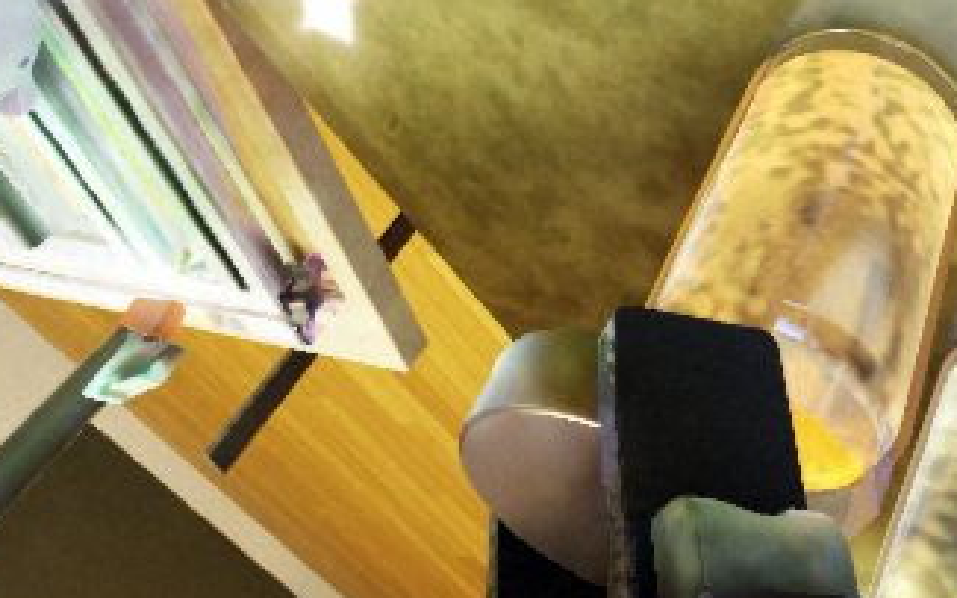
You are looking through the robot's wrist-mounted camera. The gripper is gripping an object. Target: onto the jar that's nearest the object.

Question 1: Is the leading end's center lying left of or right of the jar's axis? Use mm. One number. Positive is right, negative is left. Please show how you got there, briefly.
Leading end at (640, 441), jar at (738, 464)
Gap along the axis ≈ 3.9 mm
Pushed straight on, it lands at (651, 420)
Its miss has a component of 97.0 px left
Scale that way ≈ 7.17 px/mm
Offset = 97.0 / 7.17 = 13.5 mm
Final answer: -13.5
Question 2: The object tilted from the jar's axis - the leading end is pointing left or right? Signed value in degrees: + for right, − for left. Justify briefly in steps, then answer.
Leading end at (640, 441)
10 mm back along its center line: (612, 500)
If it were straight, that would be at (610, 499)
The difference has a component of 1.3 px right
At about 7.52 px/mm, that's 1.3 / 7.52 = 0.2 mm
Its back end leans asin(0.2 / 10) = 1° that way, so its leading end points left
Final answer: -1
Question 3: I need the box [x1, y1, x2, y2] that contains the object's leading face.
[493, 327, 801, 539]
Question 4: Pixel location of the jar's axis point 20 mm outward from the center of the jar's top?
(684, 587)
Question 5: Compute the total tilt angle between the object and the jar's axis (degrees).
1 deg
